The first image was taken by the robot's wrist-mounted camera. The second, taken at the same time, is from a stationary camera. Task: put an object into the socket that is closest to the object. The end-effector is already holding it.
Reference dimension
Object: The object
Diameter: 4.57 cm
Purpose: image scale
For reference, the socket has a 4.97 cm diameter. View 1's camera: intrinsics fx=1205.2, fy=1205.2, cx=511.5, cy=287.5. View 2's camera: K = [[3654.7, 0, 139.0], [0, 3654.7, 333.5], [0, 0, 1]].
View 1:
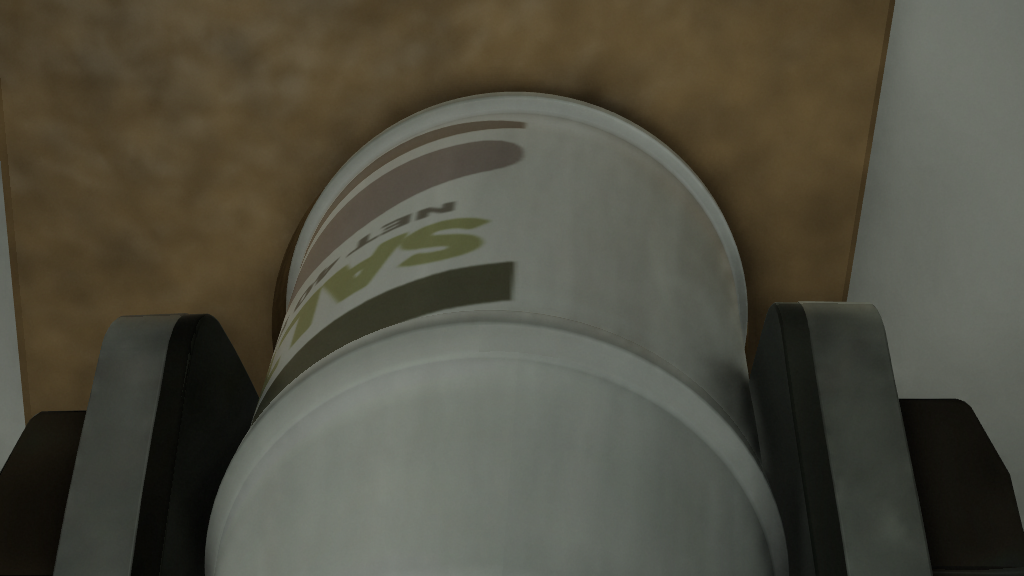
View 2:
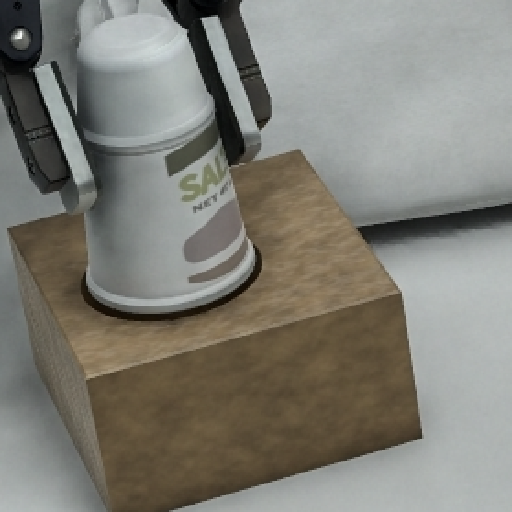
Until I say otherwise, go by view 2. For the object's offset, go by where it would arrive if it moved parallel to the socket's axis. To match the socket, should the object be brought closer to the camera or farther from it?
Farther
